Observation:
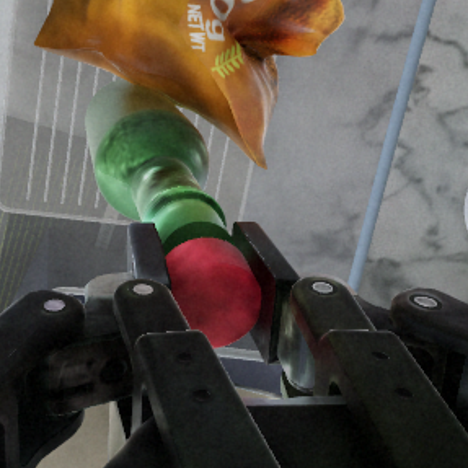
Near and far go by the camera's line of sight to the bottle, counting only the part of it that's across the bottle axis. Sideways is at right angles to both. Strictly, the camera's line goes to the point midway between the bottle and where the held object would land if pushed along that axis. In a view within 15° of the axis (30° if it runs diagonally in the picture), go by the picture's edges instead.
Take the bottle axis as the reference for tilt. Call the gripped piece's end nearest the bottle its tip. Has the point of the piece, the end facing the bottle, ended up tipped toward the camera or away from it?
Toward the camera
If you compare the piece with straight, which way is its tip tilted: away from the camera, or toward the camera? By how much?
Toward the camera, 3.8 degrees
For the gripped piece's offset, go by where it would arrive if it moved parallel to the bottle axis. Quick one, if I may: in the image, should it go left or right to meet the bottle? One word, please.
right
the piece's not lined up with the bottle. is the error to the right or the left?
to the left
